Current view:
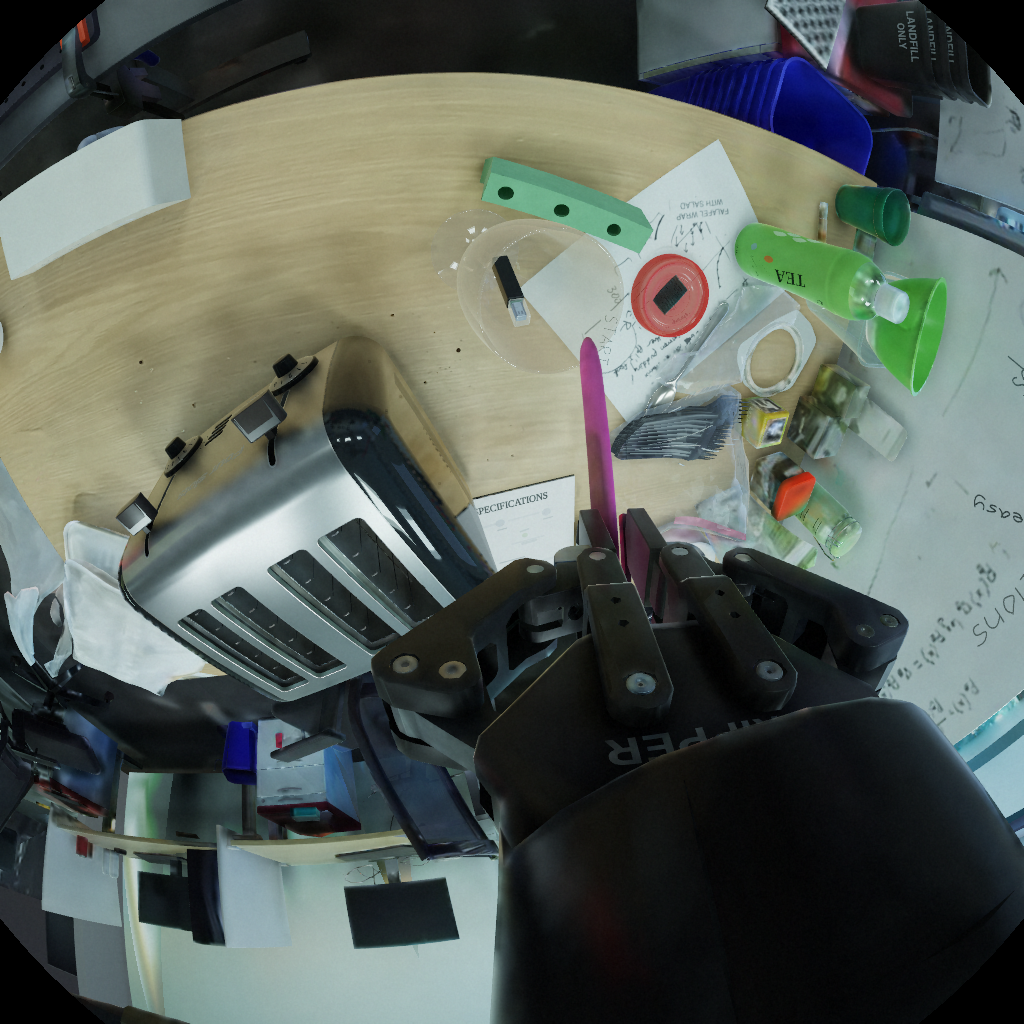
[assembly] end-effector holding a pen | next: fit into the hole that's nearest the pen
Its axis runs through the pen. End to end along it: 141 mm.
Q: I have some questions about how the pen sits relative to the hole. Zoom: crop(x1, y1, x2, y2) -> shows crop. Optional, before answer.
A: crop(420, 140, 710, 430)
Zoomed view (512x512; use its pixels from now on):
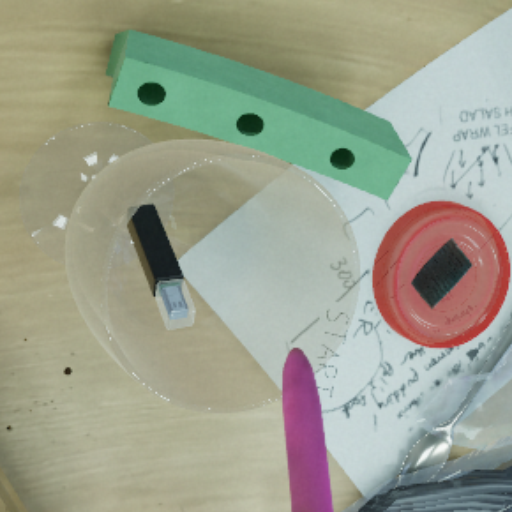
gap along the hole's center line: 166.5 mm
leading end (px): (295, 348)

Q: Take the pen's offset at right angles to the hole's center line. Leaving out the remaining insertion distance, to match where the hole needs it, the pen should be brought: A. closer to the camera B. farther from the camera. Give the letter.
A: B

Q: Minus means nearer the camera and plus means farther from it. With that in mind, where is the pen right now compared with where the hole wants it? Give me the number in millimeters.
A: -2.2 mm
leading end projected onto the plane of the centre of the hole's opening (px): (248, 120)
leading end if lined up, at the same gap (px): (297, 354)
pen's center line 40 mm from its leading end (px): (310, 477)

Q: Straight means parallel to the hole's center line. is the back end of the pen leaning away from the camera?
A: yes

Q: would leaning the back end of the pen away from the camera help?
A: no
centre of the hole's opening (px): (250, 124)
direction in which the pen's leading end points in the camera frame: [-0.01, -0.96, 0.29]
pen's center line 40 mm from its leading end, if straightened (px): (313, 454)
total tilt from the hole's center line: 13°
